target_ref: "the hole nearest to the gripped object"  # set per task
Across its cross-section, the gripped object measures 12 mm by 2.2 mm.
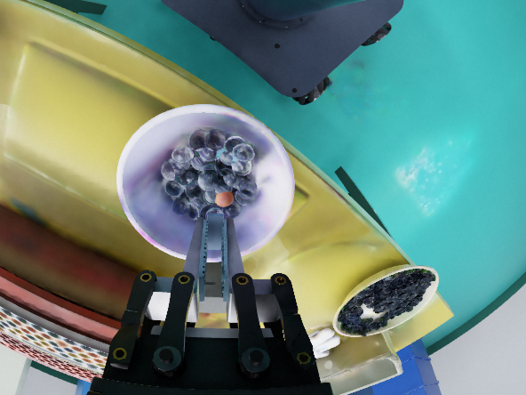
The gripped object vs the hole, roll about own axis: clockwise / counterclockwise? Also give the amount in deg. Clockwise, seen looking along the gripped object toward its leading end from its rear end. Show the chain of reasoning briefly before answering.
Across its leading end, its midline runs from (207, 249) to (221, 249)
Matched to the hole, that would run from (207, 249) to (221, 249)
So it's rolled about 0°
Final answer: 0°

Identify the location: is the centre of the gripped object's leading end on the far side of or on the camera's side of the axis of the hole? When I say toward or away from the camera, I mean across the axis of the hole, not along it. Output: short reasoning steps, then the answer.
Leading end at (214, 249), hole at (208, 283)
Gap along the axis ≈ 40.1 mm
Pushed straight in, it lands at (211, 280)
Its miss has a component of 3.6 px away from the camera
Scale that way ≈ 0.87 px/mm
Offset = 3.6 / 0.87 = 4.1 mm
Final answer: Far side

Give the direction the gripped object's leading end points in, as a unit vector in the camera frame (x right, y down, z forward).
[-0.06, 0.78, 0.62]
